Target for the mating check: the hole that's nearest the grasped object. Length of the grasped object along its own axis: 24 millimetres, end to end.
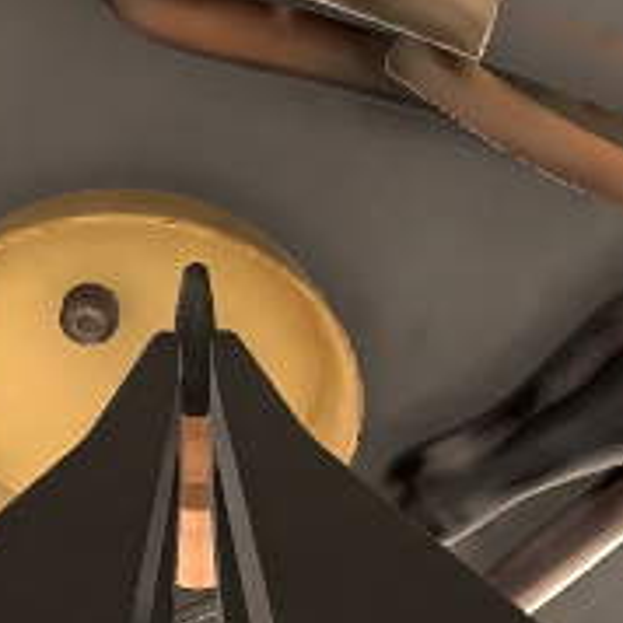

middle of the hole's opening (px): (197, 460)
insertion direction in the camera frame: [0.02, 0.74, 0.67]
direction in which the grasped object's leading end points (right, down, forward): [0.02, 0.80, 0.60]
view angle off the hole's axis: 34°
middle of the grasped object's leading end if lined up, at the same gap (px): (196, 384)
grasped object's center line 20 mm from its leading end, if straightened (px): (193, 303)
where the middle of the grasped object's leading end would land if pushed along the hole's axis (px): (196, 482)

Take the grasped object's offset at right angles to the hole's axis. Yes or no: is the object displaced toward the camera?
Yes

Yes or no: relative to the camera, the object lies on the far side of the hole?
No

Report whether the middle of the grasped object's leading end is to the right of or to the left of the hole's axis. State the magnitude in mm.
left, 0.3 mm

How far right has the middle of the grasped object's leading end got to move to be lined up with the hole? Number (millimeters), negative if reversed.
0.3

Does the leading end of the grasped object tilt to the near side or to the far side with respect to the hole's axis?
near side
